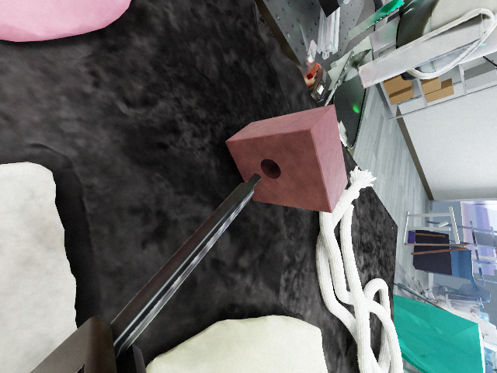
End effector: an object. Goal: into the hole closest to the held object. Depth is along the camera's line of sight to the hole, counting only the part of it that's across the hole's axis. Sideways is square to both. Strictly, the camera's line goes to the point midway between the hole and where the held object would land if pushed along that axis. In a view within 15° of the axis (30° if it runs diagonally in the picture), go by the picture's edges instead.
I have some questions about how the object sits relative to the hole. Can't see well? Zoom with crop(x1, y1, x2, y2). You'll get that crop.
crop(200, 120, 300, 220)
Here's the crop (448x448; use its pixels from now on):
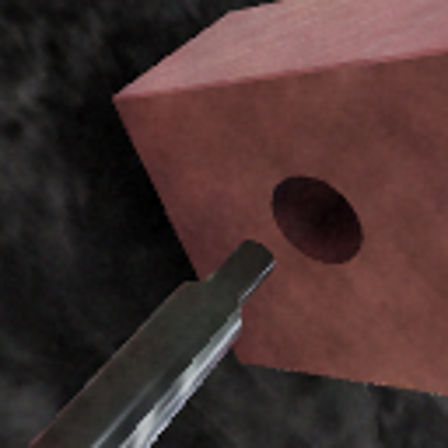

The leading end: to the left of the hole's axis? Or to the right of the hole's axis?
Left

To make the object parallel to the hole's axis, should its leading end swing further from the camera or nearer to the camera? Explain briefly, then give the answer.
If it were straight, the object would be seen about 53° from end-on
It's seen about 46° from end-on
Its tail end leans 53 - 46 = 7° nearer to the camera, so its leading end points further from the camera
So: Nearer

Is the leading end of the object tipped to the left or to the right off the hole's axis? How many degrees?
Left, 2°

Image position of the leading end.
[255, 258]

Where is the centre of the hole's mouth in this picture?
[315, 221]

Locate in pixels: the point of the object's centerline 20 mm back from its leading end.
[178, 345]

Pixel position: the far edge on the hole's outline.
[291, 245]

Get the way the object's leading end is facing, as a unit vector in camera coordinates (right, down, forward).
[0.50, -0.57, 0.65]

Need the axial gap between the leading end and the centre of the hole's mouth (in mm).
13.1 mm

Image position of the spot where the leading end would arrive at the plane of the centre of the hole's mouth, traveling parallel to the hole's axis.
[305, 207]
